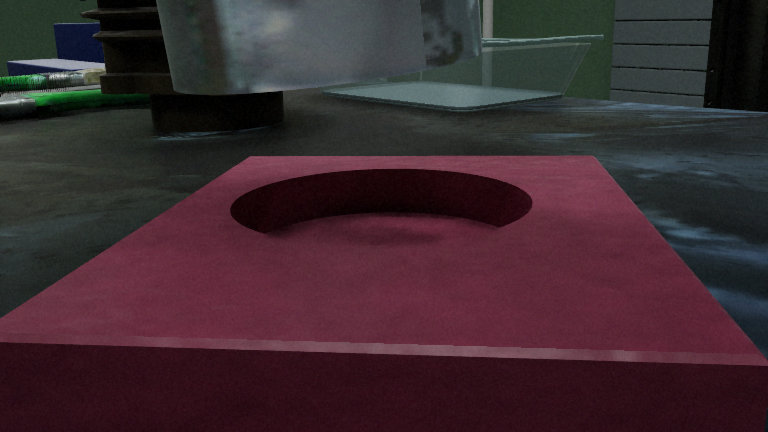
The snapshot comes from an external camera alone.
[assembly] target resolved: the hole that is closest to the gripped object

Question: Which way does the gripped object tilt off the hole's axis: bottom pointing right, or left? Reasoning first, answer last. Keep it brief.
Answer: Bottom at [329, 66]
10 mm back along its center line: [321, 10]
If it were straight, that would be at [326, 10]
The difference has a component of 5.0 px left
At about 5.55 px/mm, that's 5.0 / 5.55 = 0.9 mm
Its tail end leans asin(0.9 / 10) = 5° that way, so its bottom points right
=> right
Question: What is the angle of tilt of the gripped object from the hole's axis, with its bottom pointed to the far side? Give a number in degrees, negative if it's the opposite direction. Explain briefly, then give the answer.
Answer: If it were straight, the gripped object would be seen about 86° from end-on
It's seen about 84° from end-on
Its tail end leans 86 - 84 = 2° to the near side, so its bottom points to the far side
=> 2
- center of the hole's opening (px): [381, 199]
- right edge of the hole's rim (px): [528, 194]
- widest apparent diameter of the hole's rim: 302 px
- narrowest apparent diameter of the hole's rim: 76 px
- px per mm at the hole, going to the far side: 1.3
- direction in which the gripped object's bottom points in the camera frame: [0.11, 0.95, 0.30]
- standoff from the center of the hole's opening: 25.1 mm
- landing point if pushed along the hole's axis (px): [335, 198]
